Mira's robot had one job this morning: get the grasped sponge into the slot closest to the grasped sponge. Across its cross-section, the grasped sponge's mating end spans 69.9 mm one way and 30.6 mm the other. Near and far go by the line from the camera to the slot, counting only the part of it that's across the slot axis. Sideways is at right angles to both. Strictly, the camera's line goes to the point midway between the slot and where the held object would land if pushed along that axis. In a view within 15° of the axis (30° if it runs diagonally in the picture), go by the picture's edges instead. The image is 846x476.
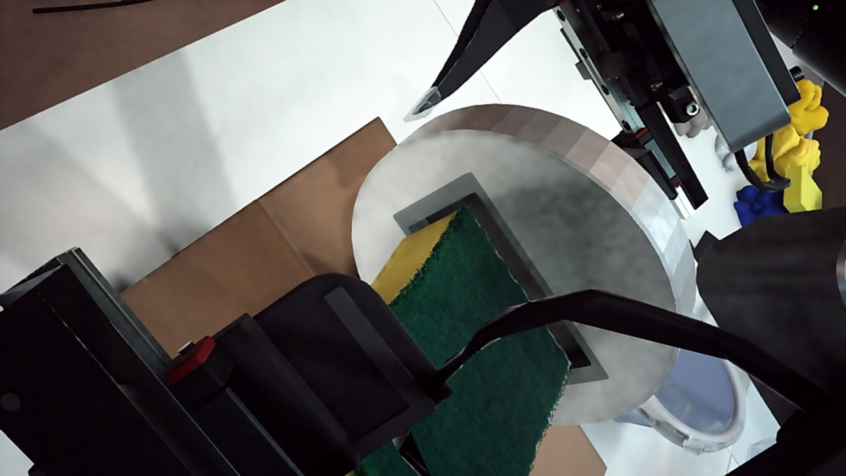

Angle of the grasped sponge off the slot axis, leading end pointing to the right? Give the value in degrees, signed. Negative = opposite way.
-4
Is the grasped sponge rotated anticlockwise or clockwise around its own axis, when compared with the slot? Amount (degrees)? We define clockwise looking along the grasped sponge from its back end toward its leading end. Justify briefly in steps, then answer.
Across its leading end, its midline runs from (434,218) to (540,373)
Matched to the slot, that would run from (434,218) to (540,373)
So it's rolled about 0°
Final answer: 0 degrees
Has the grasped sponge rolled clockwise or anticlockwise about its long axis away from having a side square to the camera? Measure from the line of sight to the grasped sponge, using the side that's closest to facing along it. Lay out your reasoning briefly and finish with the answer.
Across its leading end, its midline runs from (434,218) to (540,373)
Square to the camera, that would run from (405,248) to (575,348)
So it's rolled about 31° clockwise
Final answer: clockwise
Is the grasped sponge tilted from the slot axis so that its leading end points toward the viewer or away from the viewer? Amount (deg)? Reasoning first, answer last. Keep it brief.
If it were straight, the grasped sponge would be seen about 46° from end-on
It's seen about 37° from end-on
Its back end leans 46 - 37 = 9° toward the viewer, so its leading end points away from the viewer
Final answer: 9 degrees away
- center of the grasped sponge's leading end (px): (488,297)
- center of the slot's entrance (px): (497,293)
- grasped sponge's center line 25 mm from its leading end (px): (465,338)
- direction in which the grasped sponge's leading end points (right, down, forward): [0.38, -0.46, 0.80]
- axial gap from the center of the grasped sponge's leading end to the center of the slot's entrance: 4.9 mm
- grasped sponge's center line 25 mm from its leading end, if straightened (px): (456,342)
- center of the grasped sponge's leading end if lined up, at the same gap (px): (491,301)
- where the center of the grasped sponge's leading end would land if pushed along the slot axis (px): (494,289)
